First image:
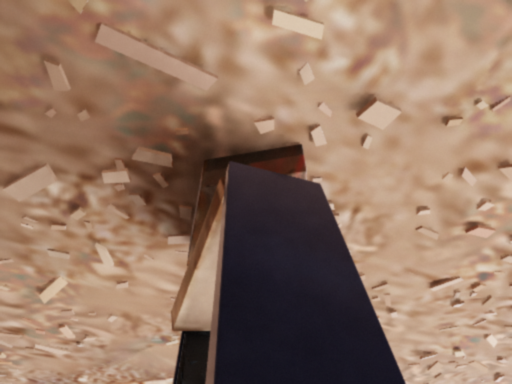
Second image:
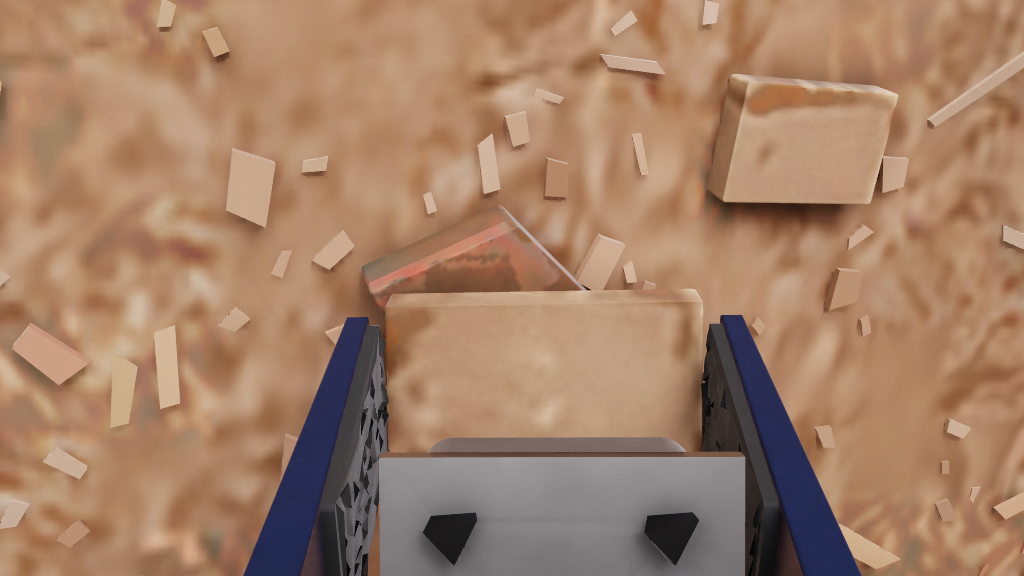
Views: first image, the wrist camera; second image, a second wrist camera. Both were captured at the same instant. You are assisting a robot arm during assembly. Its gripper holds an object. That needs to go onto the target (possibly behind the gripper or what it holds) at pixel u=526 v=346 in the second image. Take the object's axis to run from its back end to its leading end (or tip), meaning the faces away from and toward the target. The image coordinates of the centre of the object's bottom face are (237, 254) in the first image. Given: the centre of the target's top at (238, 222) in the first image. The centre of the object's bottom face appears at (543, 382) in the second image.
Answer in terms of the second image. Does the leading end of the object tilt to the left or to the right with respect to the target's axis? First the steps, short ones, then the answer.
Leading end at (543, 382)
10 mm back along its center line: (544, 402)
If it were straight, that would be at (559, 408)
The difference has a component of 14.6 px to the left
At about 5.68 px/mm, that's 14.6 / 5.68 = 2.6 mm
Its back end leans asin(2.6 / 10) = 15° that way, so its leading end points to the right
Answer: Right
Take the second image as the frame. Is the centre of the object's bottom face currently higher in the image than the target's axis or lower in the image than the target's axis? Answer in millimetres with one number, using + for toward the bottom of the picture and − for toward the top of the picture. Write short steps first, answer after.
Leading end at (543, 382), target at (526, 346)
Gap along the axis ≈ 14.3 mm
Pushed straight on, it lands at (523, 349)
Its miss has a component of 2.7 px toward the bottom of the picture
Scale that way ≈ 4.79 px/mm
Offset = 2.7 / 4.79 = 0.6 mm
Answer: 0.6
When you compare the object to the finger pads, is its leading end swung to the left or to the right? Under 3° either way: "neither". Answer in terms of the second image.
neither
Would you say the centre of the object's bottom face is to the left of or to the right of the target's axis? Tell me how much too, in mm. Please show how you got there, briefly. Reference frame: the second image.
Leading end at (543, 382), target at (526, 346)
Gap along the axis ≈ 14.3 mm
Pushed straight on, it lands at (523, 349)
Its miss has a component of 3.5 px to the left
Scale that way ≈ 5.13 px/mm
Offset = 3.5 / 5.13 = 0.7 mm
Answer: 0.7 mm left
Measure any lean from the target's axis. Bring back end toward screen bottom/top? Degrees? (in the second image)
Toward screen bottom, 7°
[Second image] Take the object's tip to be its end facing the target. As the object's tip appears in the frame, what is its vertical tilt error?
Tip tilted down
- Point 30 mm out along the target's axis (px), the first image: (237, 298)
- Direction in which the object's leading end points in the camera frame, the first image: [-0.22, -0.52, 0.82]
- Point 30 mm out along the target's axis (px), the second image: (572, 420)
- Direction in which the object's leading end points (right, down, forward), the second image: [0.01, -0.25, 0.97]
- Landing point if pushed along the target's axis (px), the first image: (237, 220)
